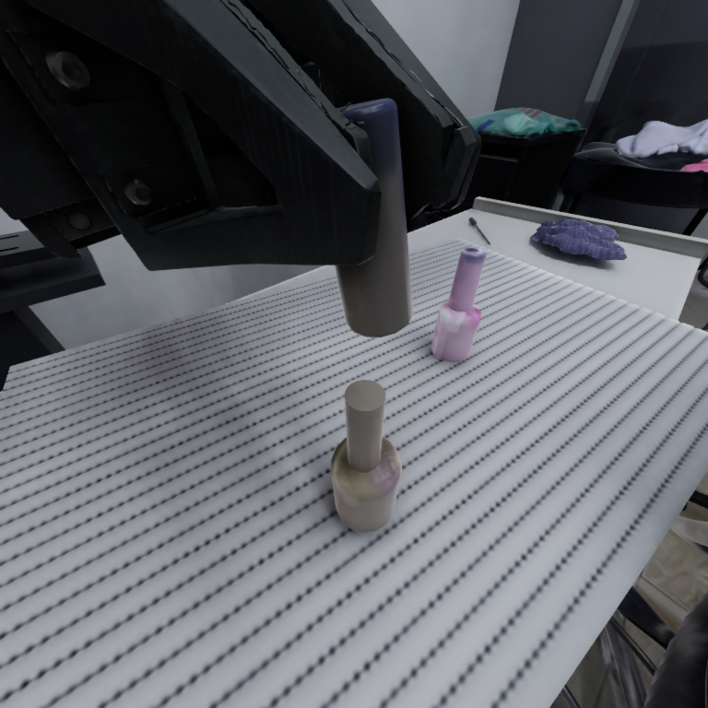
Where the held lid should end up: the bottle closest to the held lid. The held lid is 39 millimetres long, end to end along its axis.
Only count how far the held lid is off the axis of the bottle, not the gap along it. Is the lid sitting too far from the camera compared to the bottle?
Yes
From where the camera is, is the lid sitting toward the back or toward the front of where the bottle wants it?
back
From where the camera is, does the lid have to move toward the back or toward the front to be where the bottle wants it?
front
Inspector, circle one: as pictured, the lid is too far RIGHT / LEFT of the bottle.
Right
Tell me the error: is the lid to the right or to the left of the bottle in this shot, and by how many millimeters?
To the right, 3.0 millimeters
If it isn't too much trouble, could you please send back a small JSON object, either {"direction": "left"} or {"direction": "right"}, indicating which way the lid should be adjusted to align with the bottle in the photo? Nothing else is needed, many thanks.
{"direction": "left"}
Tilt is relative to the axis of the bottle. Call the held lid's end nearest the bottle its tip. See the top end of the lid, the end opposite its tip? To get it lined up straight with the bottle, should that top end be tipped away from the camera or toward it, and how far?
Away from the camera, 2.1 degrees.
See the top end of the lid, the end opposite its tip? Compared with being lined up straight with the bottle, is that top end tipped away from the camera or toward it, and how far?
Toward the camera, 2.1 degrees.
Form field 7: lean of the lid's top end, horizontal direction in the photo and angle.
Left, 9.3°
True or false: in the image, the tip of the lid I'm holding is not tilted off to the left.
True
